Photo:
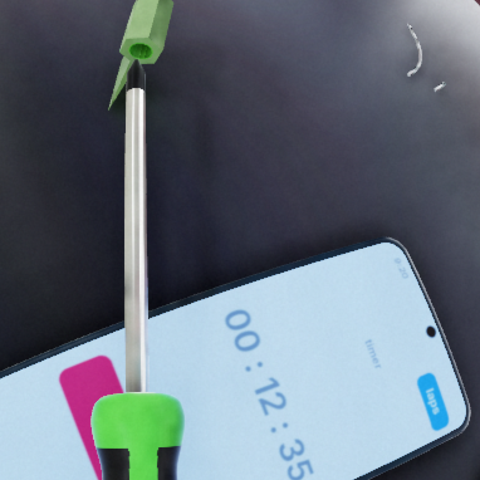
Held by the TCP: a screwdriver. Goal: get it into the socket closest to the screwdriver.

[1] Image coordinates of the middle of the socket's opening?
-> (140, 51)

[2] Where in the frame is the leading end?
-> (136, 60)

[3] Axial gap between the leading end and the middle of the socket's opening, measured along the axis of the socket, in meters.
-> 0.0075 m

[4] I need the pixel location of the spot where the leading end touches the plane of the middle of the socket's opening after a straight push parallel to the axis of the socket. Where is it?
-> (140, 46)

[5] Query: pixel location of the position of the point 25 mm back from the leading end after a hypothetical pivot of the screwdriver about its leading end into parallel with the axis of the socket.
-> (122, 114)

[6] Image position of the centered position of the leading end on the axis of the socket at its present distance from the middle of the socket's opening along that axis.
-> (137, 65)

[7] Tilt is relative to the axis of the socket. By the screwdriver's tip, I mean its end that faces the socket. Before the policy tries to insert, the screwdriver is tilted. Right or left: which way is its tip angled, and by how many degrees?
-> Left, 8 degrees

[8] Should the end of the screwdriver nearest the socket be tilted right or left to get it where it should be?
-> right

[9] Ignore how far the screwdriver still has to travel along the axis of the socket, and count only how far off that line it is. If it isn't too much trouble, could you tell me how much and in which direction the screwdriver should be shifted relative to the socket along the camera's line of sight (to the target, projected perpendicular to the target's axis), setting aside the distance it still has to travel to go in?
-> 2.2 mm away from the camera

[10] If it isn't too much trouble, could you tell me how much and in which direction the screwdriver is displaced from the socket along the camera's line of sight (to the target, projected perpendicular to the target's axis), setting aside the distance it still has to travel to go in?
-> 2.2 mm toward the camera
